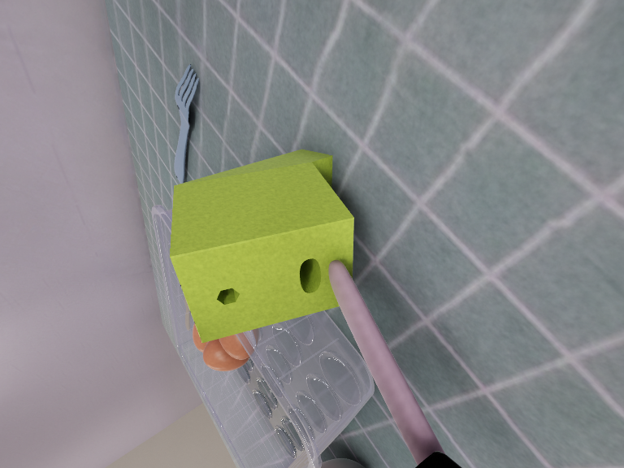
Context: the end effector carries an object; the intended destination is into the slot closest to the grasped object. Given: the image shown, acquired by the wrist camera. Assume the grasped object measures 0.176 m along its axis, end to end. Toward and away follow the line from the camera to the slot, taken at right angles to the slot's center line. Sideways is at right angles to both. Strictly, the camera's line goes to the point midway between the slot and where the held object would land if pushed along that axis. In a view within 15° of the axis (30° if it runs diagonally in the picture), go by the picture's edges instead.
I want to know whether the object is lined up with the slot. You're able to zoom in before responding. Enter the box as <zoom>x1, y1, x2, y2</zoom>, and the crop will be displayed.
<zoom>250, 190, 440, 380</zoom>
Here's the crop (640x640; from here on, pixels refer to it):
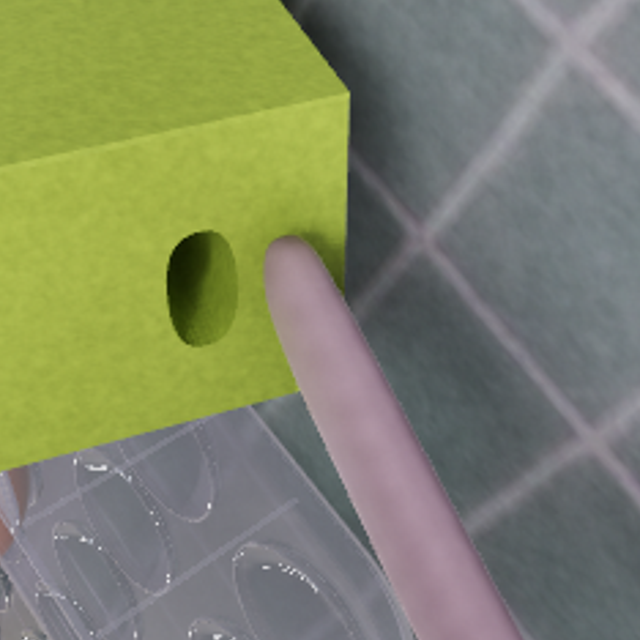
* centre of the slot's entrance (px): (202, 290)
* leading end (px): (277, 254)
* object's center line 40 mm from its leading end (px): (419, 533)
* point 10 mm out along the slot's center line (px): (227, 347)
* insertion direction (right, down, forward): [-0.29, -0.54, 0.79]
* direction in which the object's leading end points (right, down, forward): [-0.29, -0.60, 0.75]
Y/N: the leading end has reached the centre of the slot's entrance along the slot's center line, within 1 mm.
yes
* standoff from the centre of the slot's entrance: 0.0001 m
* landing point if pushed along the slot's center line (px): (277, 253)
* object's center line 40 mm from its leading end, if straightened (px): (422, 517)
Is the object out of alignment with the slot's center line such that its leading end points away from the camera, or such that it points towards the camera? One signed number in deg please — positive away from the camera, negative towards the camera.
-3
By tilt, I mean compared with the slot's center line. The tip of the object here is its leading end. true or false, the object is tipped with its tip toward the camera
true
